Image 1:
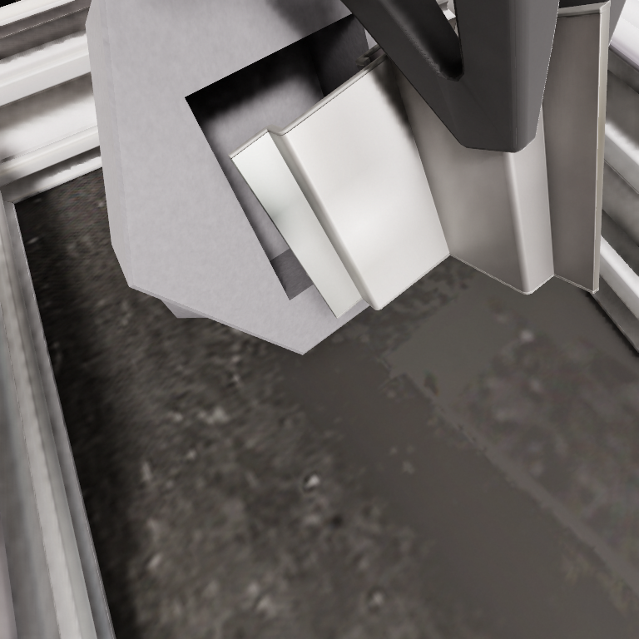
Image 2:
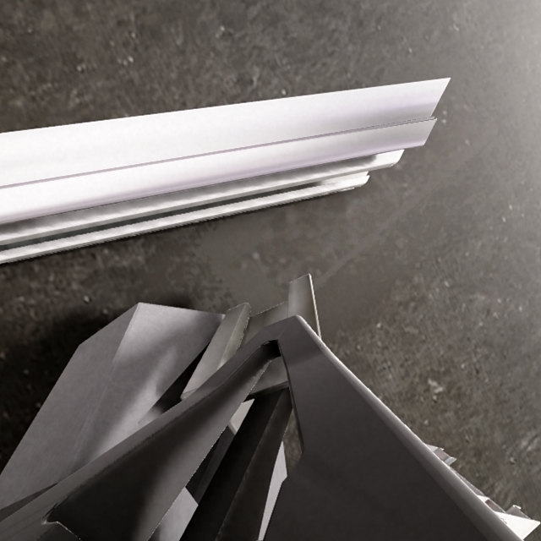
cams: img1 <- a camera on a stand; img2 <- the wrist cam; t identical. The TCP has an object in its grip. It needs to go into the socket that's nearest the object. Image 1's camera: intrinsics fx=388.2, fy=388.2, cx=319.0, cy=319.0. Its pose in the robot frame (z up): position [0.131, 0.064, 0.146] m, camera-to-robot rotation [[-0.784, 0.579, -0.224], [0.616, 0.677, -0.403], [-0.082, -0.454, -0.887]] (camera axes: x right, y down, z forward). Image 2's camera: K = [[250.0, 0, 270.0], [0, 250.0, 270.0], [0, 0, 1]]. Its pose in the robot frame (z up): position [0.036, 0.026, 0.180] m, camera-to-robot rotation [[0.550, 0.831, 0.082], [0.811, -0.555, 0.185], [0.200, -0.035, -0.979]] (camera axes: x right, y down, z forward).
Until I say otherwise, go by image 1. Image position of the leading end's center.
(361, 196)

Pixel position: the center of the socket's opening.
(320, 171)

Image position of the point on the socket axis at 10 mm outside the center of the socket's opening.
(341, 175)

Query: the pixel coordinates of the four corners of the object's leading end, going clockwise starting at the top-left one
(227, 154), (397, 28), (452, 224), (334, 316)

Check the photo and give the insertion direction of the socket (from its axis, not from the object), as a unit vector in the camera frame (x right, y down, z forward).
[-0.51, -0.40, 0.76]

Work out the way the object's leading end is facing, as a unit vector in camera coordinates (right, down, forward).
[-0.43, -0.49, 0.76]

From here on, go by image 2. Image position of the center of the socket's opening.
(219, 414)

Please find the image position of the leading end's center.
(236, 385)

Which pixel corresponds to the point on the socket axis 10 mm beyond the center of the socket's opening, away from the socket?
(237, 406)

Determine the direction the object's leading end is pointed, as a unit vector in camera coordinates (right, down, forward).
[-0.88, 0.42, 0.23]

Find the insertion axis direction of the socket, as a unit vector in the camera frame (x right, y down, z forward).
[-0.81, 0.51, 0.28]

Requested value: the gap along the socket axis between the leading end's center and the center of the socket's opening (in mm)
9 mm

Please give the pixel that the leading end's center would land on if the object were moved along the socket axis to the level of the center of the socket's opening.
(221, 392)

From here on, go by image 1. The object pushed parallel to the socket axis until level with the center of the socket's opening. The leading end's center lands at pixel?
(342, 191)

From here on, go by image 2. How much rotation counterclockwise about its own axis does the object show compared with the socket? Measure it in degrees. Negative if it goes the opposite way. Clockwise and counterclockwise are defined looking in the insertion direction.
8.4

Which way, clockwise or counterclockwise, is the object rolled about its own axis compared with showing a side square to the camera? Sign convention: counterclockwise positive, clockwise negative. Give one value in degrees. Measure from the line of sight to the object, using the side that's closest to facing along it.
35.8

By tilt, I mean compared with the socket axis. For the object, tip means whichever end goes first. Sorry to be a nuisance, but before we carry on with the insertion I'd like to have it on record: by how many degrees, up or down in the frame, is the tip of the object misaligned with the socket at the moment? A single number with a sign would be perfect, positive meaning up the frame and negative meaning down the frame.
+4.9°

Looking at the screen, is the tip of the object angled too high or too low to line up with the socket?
Too high

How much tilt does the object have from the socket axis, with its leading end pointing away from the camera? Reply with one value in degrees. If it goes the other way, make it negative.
-5.3

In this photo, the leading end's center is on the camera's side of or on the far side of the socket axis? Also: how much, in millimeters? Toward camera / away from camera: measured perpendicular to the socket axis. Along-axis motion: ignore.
Far side, 6 mm

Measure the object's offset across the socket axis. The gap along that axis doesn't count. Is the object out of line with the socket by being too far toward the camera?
No
